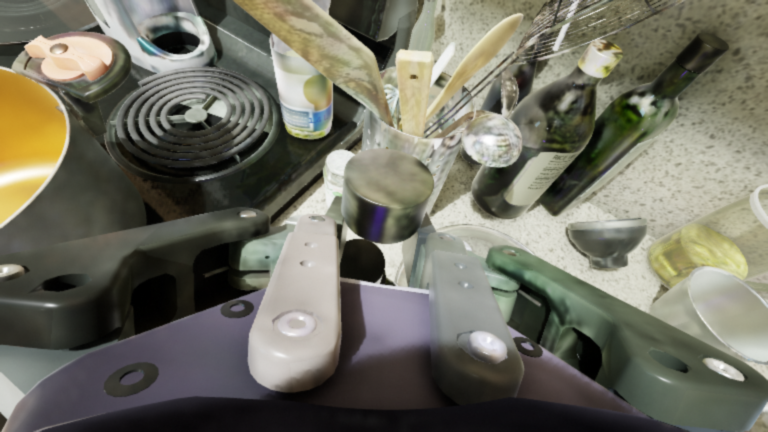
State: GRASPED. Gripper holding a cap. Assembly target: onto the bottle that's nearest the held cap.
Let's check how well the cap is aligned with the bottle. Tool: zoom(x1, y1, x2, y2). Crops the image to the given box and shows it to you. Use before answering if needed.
zoom(260, 140, 450, 330)
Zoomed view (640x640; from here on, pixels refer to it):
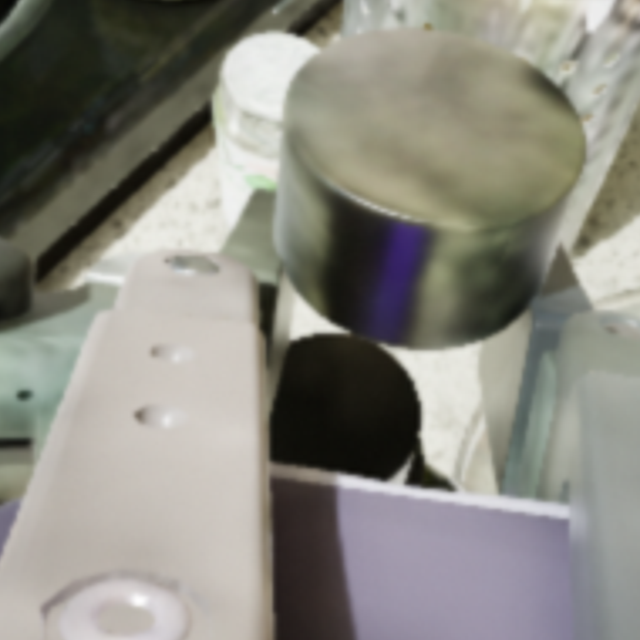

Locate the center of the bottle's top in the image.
(333, 410)

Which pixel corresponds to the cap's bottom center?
(410, 249)

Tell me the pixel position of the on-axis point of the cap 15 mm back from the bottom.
(431, 146)

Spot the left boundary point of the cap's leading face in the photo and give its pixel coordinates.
(277, 223)

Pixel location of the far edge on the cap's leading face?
(425, 161)

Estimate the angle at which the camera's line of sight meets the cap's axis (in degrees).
45 degrees

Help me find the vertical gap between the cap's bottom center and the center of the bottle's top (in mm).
36.7 mm

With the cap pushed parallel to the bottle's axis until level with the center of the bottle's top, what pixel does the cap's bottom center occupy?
(377, 388)

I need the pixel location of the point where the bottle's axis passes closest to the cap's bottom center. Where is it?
(354, 273)

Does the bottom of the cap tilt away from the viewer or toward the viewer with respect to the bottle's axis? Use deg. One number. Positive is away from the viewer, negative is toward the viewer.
-12

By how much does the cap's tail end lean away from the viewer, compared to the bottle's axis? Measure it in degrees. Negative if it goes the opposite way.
12

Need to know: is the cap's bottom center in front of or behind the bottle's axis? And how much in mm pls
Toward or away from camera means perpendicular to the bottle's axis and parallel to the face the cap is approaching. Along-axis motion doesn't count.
behind, 4.4 mm

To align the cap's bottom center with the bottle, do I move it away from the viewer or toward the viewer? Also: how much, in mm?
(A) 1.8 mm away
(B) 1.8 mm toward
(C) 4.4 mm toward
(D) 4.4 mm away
C
